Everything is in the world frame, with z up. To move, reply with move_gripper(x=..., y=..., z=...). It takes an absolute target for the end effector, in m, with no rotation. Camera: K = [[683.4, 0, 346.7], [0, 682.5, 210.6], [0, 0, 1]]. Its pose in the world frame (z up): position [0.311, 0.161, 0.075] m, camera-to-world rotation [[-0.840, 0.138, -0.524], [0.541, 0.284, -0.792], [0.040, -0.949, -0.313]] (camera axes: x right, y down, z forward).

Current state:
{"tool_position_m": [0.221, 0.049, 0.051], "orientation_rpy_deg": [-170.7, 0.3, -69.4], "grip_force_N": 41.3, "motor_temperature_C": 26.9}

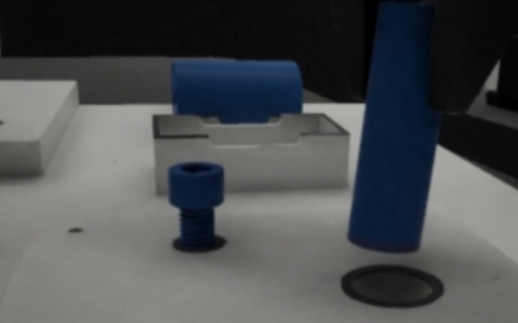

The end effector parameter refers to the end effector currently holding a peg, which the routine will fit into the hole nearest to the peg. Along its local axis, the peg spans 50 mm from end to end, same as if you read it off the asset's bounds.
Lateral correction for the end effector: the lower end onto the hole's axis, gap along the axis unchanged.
move_gripper(x=0.222, y=0.055, z=0.051)

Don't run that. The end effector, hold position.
move_gripper(x=0.221, y=0.049, z=0.051)
